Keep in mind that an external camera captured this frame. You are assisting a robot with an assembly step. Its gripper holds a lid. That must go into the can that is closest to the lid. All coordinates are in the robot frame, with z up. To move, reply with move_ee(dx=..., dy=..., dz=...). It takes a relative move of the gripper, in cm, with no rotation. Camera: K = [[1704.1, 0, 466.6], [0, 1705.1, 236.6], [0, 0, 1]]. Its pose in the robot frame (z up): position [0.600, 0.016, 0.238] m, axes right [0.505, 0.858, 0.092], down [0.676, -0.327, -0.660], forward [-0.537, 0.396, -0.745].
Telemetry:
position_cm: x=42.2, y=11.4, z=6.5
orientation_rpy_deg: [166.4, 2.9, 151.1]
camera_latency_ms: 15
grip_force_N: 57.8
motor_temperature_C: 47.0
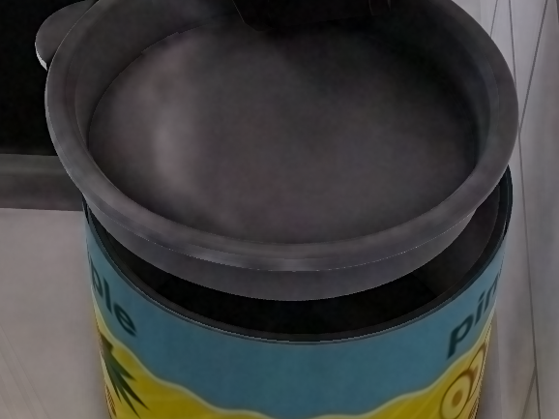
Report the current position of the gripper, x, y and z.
x=42.2, y=11.4, z=6.5
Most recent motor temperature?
47.0 C
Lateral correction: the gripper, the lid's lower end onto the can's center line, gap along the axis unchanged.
move_ee(dx=-0.1, dy=0.4, dz=0.0)
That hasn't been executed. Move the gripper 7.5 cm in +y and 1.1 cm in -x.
move_ee(dx=-1.1, dy=7.5, dz=0.0)
